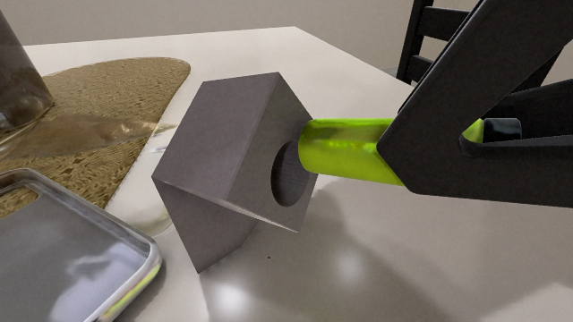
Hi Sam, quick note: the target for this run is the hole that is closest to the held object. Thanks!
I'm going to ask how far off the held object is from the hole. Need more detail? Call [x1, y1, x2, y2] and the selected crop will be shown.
[170, 40, 410, 280]
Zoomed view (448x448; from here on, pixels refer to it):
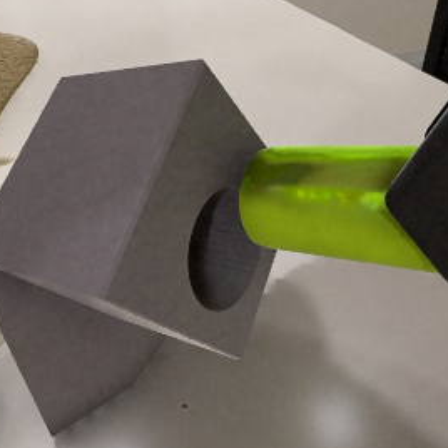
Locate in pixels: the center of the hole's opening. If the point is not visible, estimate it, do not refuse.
(228, 249)
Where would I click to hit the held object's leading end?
(262, 196)
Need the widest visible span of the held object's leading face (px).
98 px
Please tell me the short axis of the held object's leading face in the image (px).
50 px
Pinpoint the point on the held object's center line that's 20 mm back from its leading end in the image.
(379, 205)
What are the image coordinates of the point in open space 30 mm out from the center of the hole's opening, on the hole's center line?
(413, 282)
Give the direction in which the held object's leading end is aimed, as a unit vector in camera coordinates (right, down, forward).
[-0.80, -0.10, 0.59]
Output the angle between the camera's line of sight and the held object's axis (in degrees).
60°
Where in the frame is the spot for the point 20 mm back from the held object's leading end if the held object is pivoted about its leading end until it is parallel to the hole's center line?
(379, 207)
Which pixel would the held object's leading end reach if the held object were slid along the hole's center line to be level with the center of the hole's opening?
(247, 195)
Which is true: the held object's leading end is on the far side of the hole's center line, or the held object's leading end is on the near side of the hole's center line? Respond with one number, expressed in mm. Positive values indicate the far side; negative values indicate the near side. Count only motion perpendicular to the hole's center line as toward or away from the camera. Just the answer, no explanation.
4
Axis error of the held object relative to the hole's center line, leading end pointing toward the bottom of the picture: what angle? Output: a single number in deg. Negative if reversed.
1
